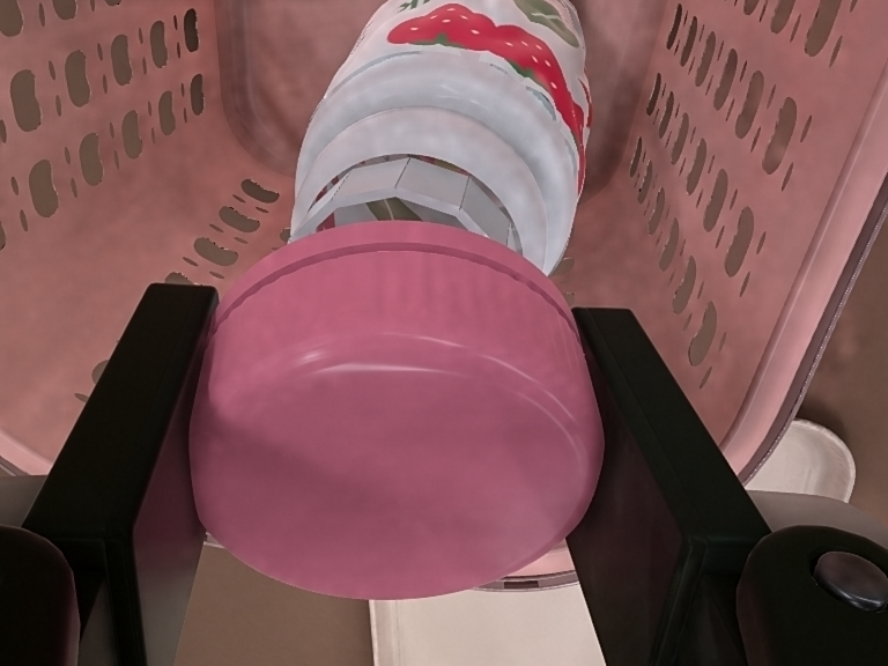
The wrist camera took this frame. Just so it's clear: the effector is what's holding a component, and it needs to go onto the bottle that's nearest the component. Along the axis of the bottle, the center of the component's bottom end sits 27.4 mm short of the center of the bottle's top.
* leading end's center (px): [395, 375]
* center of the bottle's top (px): [395, 304]
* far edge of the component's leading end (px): [350, 487]
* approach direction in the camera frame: [0.11, -0.49, 0.86]
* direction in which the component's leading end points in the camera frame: [-0.06, -0.67, 0.74]
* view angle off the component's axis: 45 degrees
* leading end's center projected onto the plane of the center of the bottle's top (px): [427, 268]
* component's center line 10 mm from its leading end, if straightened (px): [378, 431]
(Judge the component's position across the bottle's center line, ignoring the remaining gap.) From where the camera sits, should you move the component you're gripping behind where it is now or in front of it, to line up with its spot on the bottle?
Behind
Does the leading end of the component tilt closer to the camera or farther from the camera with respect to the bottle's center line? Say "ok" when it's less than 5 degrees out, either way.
closer
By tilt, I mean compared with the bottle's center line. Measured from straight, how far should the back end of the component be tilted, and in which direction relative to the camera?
9°, toward the camera
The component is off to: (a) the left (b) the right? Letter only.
b
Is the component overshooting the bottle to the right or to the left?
right
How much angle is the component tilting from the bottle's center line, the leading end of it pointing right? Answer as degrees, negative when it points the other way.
-13
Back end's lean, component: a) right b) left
a
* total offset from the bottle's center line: 8 mm
